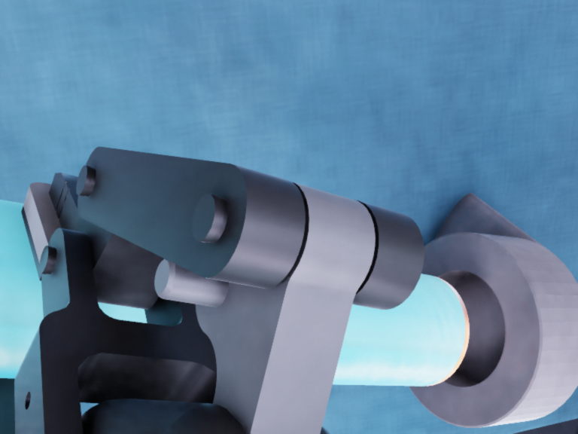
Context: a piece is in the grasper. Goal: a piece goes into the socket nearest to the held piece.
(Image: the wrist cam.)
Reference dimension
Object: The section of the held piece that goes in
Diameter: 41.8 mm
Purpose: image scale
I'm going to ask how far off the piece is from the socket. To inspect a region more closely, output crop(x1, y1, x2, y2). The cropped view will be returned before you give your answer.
crop(278, 134, 578, 434)
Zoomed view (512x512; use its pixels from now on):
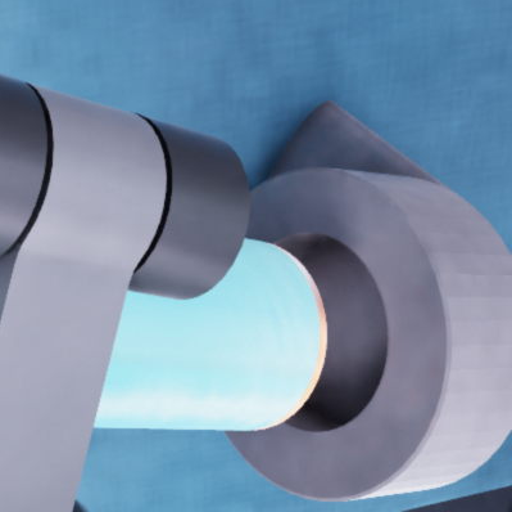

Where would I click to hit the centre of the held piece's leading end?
(250, 334)

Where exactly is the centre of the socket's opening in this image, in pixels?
(306, 330)

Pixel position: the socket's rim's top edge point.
(301, 232)

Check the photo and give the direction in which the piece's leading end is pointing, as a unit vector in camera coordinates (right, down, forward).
[0.77, 0.17, 0.61]

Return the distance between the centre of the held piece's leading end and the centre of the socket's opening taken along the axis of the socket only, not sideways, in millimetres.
18.3

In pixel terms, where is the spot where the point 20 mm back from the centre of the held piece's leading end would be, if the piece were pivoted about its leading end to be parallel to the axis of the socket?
(184, 335)

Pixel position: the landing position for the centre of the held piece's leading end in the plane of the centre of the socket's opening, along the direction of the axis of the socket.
(306, 333)

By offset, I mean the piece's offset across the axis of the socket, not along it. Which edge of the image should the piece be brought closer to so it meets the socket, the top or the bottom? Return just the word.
top

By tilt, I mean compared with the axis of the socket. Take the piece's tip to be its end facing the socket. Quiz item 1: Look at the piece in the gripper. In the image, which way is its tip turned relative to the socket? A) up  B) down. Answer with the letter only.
B

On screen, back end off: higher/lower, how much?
Higher, 4°

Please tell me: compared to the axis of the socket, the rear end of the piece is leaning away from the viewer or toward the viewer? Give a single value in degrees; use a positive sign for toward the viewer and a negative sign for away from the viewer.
+5
